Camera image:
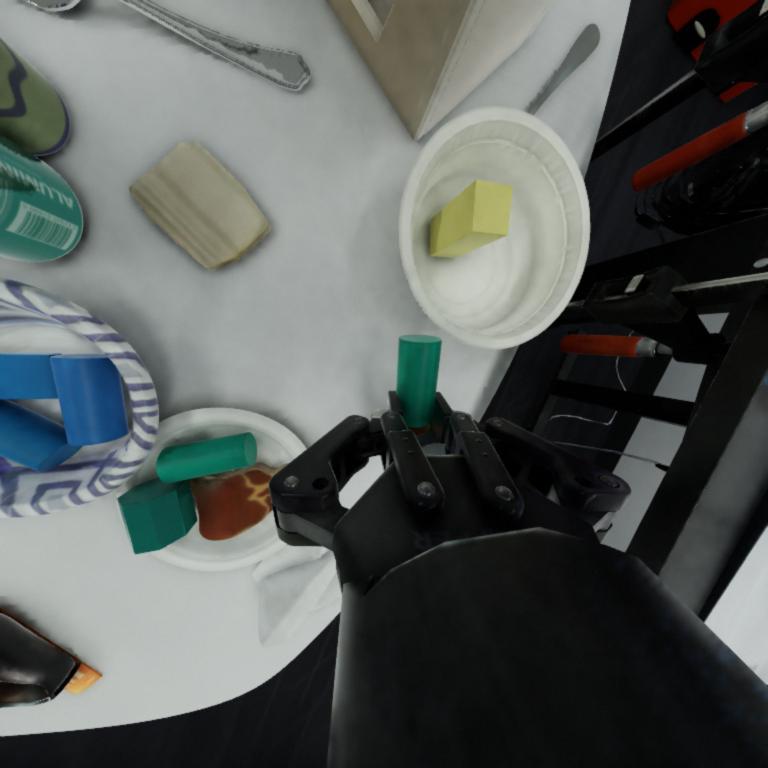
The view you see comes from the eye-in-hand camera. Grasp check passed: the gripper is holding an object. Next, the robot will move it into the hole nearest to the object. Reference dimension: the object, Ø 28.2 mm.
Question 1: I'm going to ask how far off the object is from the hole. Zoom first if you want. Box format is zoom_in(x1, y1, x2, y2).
zoom_in(350, 320, 510, 480)
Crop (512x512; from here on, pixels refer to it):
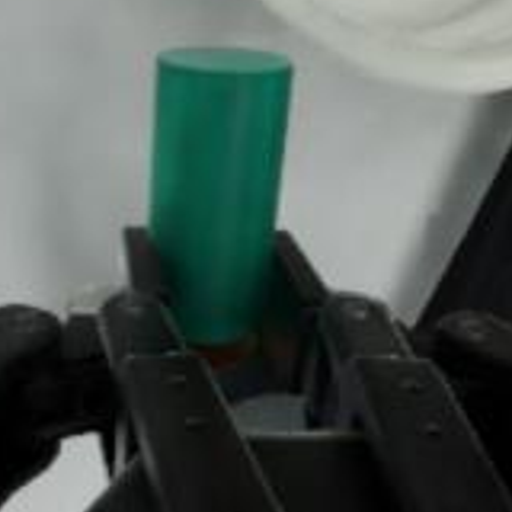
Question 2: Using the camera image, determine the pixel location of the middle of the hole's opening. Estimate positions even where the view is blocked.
(194, 328)
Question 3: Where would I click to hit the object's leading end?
(203, 312)
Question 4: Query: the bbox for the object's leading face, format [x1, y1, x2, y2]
[143, 283, 264, 345]
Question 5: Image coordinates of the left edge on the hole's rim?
(133, 324)
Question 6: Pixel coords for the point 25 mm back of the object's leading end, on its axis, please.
(211, 213)
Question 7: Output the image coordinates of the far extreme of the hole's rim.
(196, 294)
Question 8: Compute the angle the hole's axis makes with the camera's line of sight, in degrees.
53
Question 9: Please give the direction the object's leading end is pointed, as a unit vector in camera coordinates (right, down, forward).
[-0.02, 0.93, 0.37]
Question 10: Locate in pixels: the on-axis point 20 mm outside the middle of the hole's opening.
(197, 256)
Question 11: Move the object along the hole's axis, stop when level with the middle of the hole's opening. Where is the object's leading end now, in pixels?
(202, 329)
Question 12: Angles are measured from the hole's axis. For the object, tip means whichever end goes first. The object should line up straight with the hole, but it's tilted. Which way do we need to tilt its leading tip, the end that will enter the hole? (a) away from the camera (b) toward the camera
a
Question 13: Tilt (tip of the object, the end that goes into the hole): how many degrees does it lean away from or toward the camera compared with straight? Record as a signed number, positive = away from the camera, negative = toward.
-6°
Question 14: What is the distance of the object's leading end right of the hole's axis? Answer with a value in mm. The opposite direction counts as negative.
2.0
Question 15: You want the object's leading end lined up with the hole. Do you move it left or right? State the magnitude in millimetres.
2.0 mm left
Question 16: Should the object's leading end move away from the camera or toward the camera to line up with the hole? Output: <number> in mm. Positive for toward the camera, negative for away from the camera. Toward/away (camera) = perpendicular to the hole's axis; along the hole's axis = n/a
-0.2
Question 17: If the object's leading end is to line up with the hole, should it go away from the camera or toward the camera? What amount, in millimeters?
0.2 mm away
